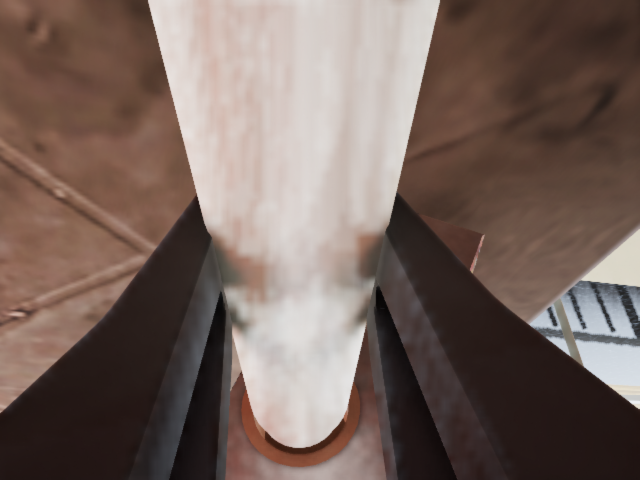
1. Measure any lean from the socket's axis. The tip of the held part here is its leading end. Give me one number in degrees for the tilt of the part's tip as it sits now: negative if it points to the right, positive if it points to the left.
+3°
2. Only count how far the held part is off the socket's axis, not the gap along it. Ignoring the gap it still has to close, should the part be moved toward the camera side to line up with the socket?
No
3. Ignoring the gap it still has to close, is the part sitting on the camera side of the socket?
Yes
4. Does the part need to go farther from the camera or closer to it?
Farther from the camera, by 3.5 mm.
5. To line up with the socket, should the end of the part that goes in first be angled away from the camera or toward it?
toward
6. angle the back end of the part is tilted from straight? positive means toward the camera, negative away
+3°
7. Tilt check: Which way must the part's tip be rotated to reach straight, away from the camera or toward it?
The tip must be rotated 3° toward the camera.
